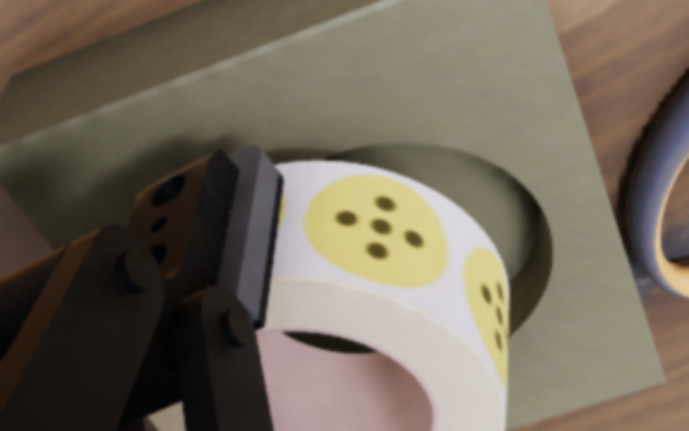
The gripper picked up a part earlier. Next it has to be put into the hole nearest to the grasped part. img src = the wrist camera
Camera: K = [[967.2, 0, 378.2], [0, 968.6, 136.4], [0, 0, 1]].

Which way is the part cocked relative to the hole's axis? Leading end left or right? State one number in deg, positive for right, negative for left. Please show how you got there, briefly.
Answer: Leading end at (341, 286)
20 mm back along its center line: (324, 372)
If it were straight, that would be at (346, 368)
The difference has a component of 22.9 px left
At about 5.76 px/mm, that's 22.9 / 5.76 = 4.0 mm
Its rear end leans asin(4.0 / 20) = 12° that way, so its leading end points right
So: 12
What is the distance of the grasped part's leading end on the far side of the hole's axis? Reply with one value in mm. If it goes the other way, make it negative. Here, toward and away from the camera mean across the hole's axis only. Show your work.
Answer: Leading end at (341, 286), hole at (393, 273)
Gap along the axis ≈ 13.0 mm
Pushed straight in, it lands at (338, 241)
Its miss has a component of 37.8 px towards the camera
Scale that way ≈ 3.62 px/mm
Offset = 37.8 / 3.62 = 10.4 mm
So: -10.4
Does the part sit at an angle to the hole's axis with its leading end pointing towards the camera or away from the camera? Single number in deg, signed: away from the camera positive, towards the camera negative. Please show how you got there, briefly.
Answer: Leading end at (341, 286)
20 mm back along its center line: (324, 372)
If it were straight, that would be at (346, 368)
The difference has a component of 3.5 px away from the camera
At about 3.89 px/mm, that's 3.5 / 3.89 = 0.9 mm
Its rear end leans asin(0.9 / 20) = 3° that way, so its leading end points towards the camera
So: -3
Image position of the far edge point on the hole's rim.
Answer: (401, 380)
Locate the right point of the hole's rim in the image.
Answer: (553, 257)
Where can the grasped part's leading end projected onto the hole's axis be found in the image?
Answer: (399, 319)
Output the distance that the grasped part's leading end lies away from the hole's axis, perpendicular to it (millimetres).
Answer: 14.8 mm
